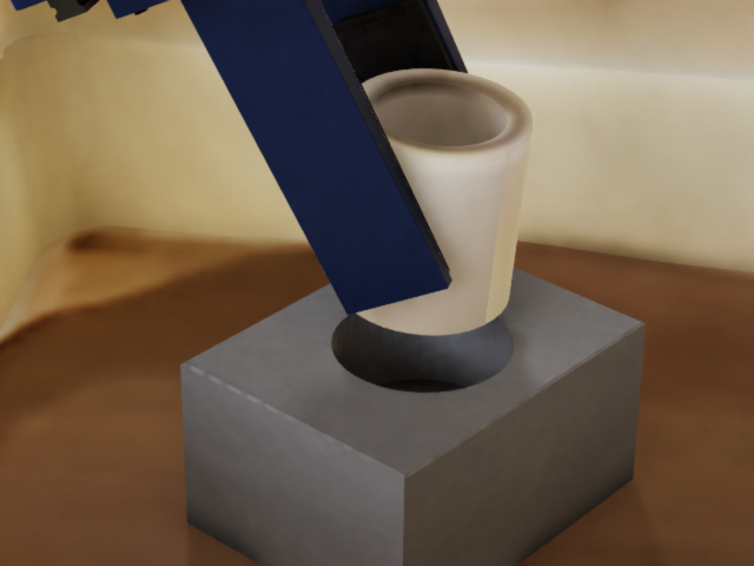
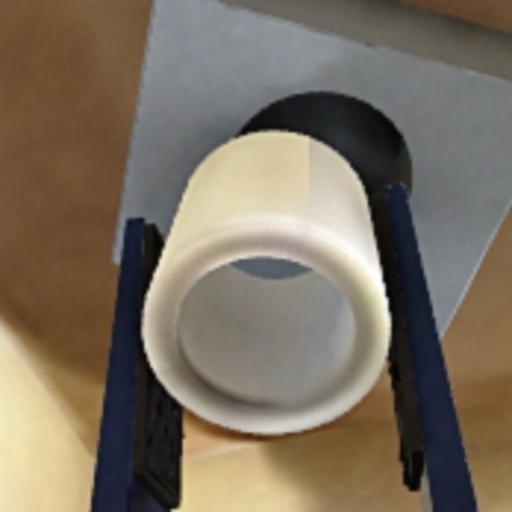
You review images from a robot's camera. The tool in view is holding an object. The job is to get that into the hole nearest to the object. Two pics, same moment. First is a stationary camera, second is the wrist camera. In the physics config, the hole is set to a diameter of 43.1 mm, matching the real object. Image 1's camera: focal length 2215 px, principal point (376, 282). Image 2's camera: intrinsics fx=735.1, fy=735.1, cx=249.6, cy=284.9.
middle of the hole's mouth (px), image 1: (422, 342)
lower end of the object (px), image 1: (421, 288)
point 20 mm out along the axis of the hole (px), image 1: (424, 269)
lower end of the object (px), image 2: (274, 220)
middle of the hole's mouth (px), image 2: (317, 182)
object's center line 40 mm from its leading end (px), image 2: (267, 314)
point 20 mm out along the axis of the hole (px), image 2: (318, 226)
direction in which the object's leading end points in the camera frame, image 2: [0.06, -0.50, 0.87]
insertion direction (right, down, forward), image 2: [0.06, -0.57, 0.82]
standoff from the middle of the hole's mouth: 8.7 mm
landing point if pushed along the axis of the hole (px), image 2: (276, 202)
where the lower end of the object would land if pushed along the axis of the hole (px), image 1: (420, 319)
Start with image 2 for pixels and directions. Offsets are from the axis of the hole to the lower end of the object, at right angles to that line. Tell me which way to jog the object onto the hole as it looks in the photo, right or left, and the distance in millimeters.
Right, 9.5 millimeters
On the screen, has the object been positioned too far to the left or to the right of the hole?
It has been positioned too far to the left.
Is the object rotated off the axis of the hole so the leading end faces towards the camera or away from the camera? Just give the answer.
away
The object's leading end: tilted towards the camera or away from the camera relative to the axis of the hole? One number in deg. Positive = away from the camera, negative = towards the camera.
5
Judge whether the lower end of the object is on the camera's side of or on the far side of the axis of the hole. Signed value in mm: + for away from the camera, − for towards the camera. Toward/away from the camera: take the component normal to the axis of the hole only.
5.2
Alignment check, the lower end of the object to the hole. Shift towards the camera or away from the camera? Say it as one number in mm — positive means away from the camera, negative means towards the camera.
-5.2
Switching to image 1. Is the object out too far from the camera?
Yes
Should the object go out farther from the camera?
No
